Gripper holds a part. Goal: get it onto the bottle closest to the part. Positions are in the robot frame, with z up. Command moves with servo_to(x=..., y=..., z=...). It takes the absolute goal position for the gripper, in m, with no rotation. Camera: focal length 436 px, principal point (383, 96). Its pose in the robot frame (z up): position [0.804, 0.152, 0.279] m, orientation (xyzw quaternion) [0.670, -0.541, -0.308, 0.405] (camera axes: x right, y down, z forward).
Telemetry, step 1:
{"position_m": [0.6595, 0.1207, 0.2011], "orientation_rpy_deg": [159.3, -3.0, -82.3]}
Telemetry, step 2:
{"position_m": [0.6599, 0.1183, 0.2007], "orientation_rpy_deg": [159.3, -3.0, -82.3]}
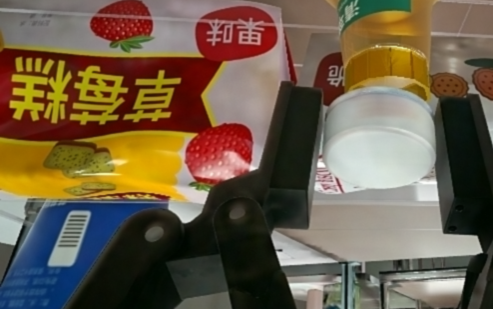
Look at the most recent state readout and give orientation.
[159.3, -3.0, -82.3]
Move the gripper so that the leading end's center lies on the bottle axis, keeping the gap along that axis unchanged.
servo_to(x=0.6555, y=0.1137, z=0.2007)
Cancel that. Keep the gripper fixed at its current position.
servo_to(x=0.6599, y=0.1183, z=0.2007)
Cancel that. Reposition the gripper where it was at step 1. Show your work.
Now at [0.6599, 0.1183, 0.2007]
Move by [-0.0004, 0.0024, 0.0004]
x: 0.6599 - 0.0004 = 0.6595
y: 0.1183 + 0.0024 = 0.1207
z: 0.2007 + 0.0004 = 0.2011
Answer: servo_to(x=0.6595, y=0.1207, z=0.2011)
